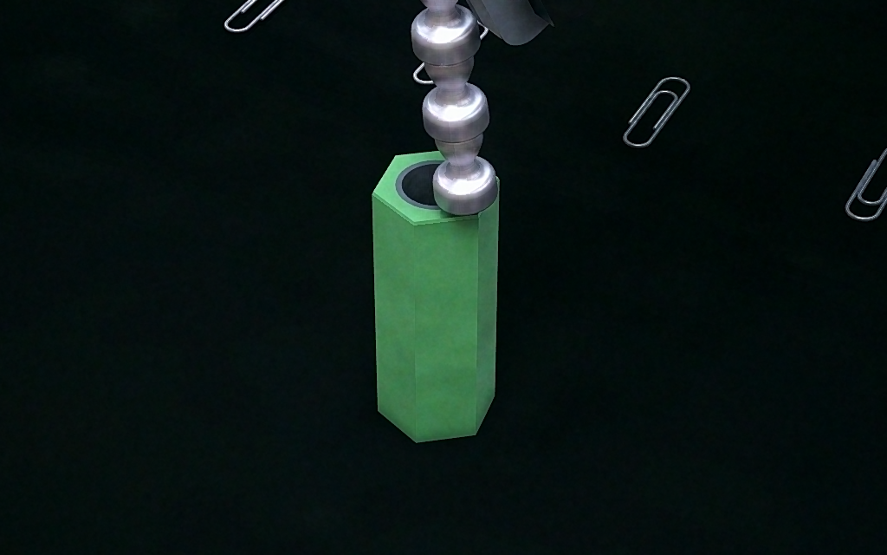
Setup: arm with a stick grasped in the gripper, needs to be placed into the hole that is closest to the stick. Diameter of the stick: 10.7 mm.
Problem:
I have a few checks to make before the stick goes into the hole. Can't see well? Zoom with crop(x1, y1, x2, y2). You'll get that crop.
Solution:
crop(340, 0, 640, 300)
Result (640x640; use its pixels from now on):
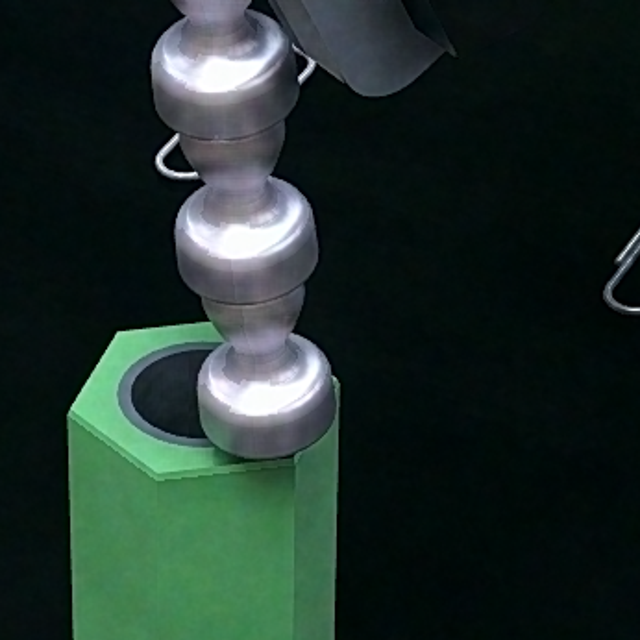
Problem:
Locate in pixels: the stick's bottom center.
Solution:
(268, 415)
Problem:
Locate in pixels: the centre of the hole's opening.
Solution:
(204, 393)
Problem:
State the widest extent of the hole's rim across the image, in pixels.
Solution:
147
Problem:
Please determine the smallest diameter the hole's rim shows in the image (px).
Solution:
89
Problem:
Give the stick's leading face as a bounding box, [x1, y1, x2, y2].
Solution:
[200, 370, 337, 462]
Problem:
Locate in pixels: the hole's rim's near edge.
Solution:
(203, 439)
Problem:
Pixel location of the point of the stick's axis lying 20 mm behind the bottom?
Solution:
(243, 219)
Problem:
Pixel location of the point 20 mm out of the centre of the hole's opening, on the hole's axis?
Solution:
(203, 187)
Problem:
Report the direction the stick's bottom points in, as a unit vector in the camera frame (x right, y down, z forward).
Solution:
[0.10, 0.71, 0.69]
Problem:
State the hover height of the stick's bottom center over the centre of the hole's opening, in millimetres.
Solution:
3
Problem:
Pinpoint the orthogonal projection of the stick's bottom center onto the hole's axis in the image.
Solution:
(204, 368)
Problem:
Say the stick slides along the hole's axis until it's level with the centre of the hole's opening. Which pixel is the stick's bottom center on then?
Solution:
(268, 441)
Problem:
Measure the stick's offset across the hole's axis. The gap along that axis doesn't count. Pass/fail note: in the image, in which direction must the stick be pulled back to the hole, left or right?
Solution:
Left
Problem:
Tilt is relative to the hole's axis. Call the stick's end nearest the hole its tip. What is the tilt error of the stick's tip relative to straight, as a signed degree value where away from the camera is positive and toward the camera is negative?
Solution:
+4°
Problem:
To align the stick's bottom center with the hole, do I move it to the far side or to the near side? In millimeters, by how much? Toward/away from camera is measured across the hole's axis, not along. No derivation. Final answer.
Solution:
6 mm to the far side
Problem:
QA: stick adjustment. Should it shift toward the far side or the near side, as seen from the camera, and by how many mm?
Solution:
Far side, 6 mm
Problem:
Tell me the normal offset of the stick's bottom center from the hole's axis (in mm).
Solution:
8
